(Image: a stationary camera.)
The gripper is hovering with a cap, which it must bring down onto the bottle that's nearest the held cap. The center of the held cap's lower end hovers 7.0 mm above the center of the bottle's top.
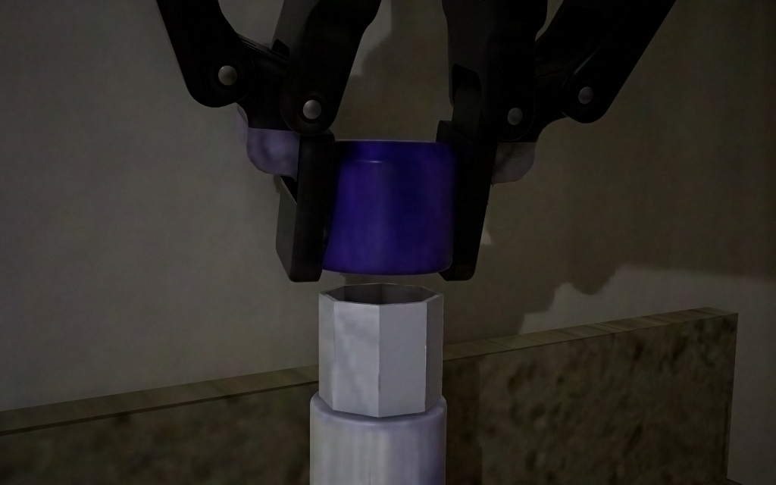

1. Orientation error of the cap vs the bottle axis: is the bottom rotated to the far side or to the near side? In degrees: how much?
1° to the near side

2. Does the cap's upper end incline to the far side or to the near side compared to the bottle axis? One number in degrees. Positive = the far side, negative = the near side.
1

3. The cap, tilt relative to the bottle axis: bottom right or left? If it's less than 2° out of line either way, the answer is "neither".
neither

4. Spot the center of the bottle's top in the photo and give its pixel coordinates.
(380, 293)

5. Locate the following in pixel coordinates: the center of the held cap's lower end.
(379, 266)

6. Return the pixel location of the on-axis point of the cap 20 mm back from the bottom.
(381, 186)

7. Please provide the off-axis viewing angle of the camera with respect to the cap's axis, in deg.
82

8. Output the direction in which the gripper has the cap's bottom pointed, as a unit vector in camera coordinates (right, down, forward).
[-0.02, 0.99, 0.11]

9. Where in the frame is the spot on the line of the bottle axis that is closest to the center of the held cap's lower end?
(380, 266)

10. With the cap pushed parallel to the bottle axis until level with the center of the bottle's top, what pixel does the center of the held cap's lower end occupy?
(379, 293)

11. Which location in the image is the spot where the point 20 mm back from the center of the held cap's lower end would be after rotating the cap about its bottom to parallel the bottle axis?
(380, 186)
